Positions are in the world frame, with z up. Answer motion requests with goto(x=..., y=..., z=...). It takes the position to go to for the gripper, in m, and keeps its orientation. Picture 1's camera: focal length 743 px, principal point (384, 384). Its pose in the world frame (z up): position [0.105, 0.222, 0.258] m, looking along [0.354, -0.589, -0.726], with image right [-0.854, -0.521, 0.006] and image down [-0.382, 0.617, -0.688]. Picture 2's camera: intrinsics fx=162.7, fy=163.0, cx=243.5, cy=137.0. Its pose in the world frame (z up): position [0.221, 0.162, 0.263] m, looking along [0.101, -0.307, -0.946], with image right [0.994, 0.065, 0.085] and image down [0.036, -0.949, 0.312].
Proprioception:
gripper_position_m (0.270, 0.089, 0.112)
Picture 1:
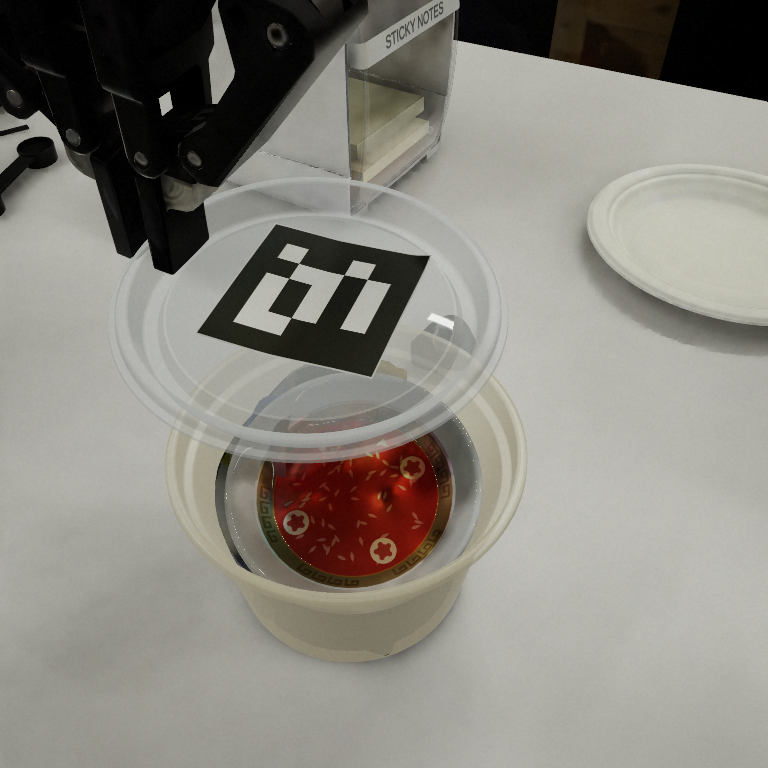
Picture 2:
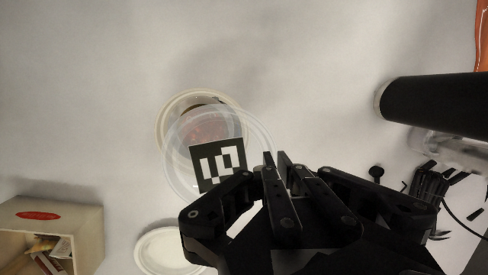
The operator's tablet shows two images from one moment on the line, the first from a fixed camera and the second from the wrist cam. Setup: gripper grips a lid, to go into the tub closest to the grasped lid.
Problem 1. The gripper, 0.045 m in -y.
goto(x=0.270, y=0.044, z=0.112)
